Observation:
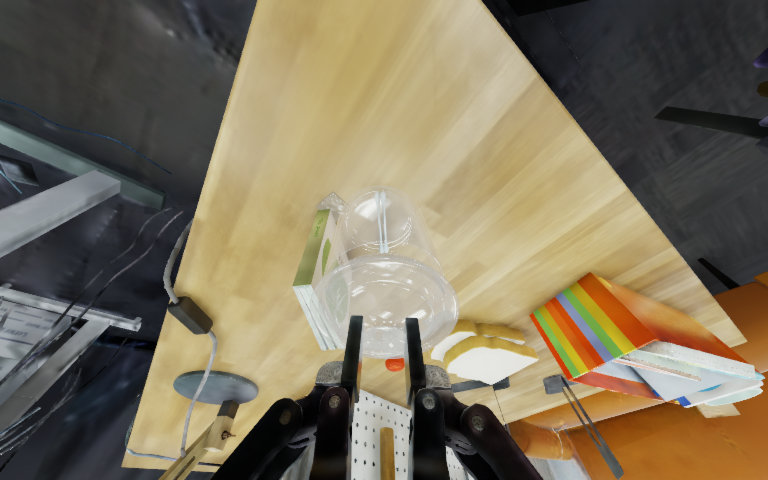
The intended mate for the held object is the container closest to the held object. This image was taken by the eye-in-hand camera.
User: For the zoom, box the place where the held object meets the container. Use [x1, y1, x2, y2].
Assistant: [290, 170, 530, 410]
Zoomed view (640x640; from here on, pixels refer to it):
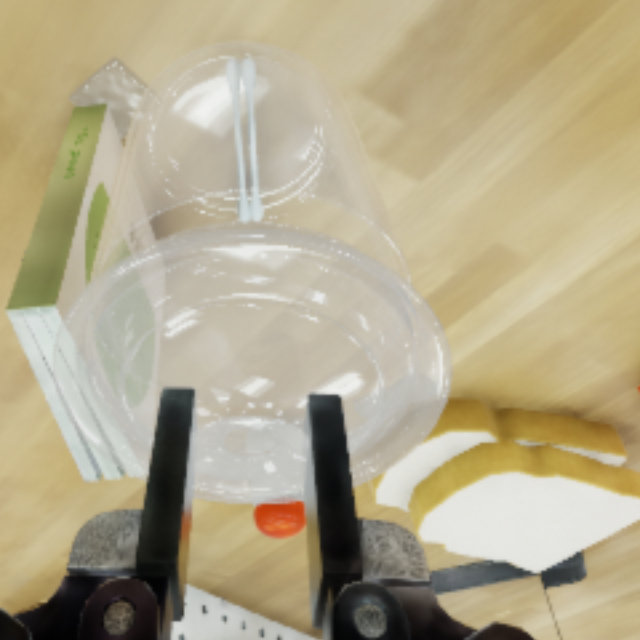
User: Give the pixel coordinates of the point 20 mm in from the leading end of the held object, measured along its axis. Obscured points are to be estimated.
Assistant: (250, 421)
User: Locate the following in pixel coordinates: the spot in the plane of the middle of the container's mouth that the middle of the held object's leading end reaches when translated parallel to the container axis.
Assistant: (249, 302)
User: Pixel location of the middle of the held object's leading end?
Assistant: (252, 354)
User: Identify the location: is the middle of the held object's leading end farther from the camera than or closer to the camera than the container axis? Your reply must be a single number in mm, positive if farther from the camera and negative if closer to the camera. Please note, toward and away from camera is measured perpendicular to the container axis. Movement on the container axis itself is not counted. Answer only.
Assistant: -4.8
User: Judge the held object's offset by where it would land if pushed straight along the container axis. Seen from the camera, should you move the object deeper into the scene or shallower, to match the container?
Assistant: Deeper
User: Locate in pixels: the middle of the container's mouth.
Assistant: (251, 314)
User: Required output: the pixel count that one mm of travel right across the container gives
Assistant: 3.6
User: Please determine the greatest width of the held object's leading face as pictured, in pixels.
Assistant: 334
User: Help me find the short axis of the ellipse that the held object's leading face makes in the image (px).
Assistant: 237
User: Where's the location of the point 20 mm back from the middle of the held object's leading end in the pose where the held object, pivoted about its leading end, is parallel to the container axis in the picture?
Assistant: (256, 426)
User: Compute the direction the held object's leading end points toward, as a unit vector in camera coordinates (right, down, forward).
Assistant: [0.02, -0.54, 0.84]
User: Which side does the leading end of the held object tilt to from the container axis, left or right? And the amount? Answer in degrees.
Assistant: 3° right
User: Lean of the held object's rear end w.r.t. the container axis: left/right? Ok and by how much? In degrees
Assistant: 3° left
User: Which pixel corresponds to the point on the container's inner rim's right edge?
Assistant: (407, 304)
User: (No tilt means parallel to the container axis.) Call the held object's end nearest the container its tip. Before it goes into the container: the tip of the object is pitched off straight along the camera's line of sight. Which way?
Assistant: Away from the lens
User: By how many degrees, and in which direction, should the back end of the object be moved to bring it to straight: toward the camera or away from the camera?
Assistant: 6°, away from the camera
